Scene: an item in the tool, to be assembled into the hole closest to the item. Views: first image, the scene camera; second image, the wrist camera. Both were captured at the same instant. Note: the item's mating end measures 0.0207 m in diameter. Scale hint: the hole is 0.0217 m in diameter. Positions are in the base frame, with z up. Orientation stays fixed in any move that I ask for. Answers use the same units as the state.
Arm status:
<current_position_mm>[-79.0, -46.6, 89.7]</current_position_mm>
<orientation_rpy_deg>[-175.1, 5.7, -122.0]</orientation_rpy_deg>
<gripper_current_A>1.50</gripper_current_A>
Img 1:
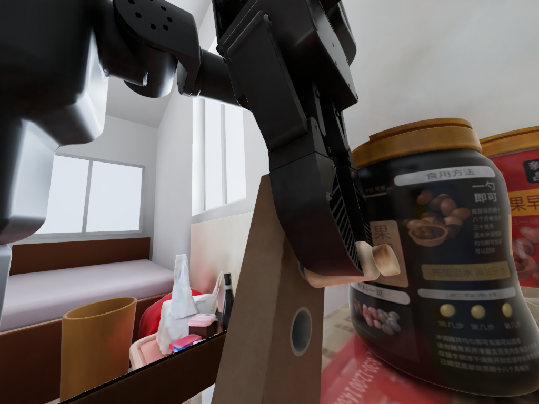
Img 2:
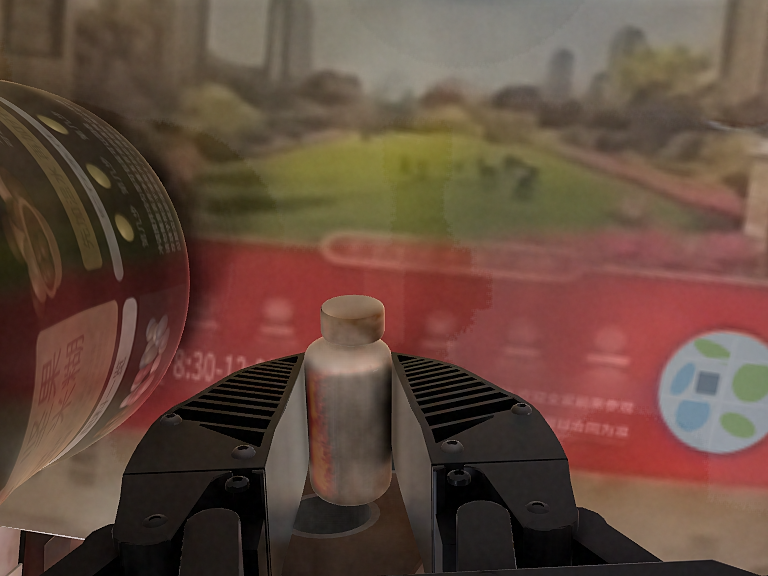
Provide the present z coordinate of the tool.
89.7
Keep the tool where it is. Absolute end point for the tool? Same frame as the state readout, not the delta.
[-79.0, -46.6, 89.7]
